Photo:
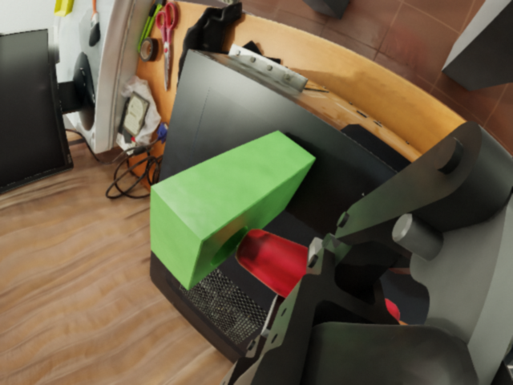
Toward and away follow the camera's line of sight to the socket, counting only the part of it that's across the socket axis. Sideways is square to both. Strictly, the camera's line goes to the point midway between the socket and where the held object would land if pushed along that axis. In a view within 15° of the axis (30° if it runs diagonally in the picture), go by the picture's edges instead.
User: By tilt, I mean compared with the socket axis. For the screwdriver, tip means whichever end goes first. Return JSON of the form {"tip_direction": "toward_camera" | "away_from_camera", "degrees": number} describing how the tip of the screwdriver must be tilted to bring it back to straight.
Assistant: {"tip_direction": "away_from_camera", "degrees": 5}

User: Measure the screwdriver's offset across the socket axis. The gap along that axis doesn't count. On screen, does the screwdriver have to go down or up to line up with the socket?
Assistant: Down

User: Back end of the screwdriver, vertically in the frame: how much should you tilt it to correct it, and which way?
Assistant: 12°, down
